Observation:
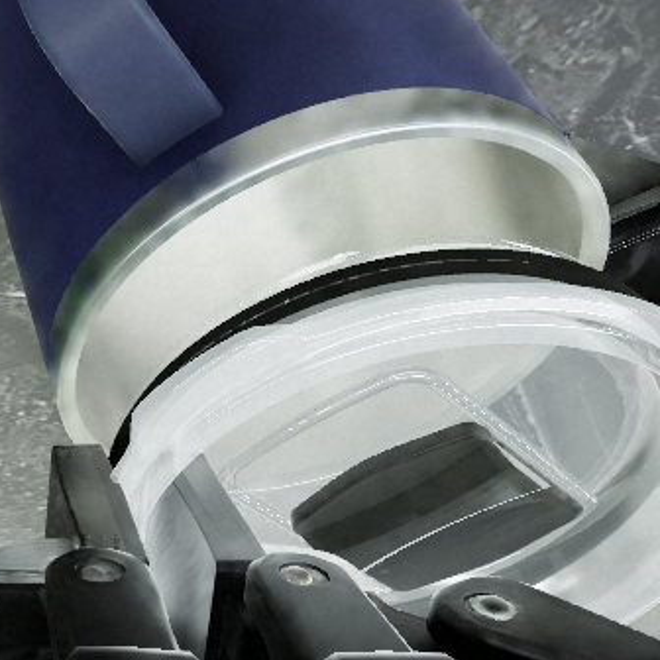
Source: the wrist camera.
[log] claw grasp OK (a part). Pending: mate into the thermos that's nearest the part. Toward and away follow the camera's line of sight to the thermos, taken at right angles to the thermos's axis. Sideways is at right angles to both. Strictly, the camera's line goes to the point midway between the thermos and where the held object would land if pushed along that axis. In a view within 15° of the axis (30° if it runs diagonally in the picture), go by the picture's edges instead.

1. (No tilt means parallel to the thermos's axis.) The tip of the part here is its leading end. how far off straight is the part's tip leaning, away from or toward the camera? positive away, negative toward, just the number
+10°
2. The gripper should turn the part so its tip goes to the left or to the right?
So the tip goes to the left.
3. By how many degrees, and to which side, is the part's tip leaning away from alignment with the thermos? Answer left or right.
3 degrees, right
